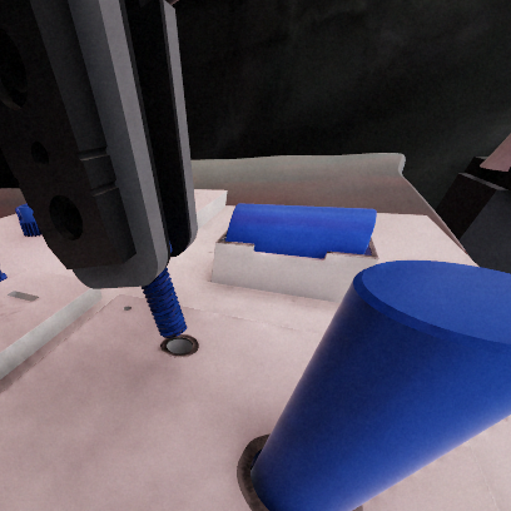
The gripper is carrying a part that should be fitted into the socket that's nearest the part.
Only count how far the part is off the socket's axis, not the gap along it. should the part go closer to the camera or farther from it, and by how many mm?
farther from the camera, 6 mm

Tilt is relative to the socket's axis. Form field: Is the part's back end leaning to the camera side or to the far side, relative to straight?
The back end leans 7° to the far side.

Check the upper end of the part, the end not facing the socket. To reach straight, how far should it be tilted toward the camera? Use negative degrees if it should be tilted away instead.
7°

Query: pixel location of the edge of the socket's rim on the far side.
(179, 337)

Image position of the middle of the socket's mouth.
(179, 345)

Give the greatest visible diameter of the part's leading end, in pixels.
28

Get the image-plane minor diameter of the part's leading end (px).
12

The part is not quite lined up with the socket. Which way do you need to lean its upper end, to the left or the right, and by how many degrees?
To the right, 19°

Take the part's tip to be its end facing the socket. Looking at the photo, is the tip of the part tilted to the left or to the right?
To the right.

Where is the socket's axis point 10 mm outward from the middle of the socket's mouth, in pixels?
(180, 319)

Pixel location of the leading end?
(173, 330)

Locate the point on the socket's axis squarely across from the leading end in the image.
(180, 319)

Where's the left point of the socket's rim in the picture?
(166, 345)

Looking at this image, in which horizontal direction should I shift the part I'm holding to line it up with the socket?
To the right.

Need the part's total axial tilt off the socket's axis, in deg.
20
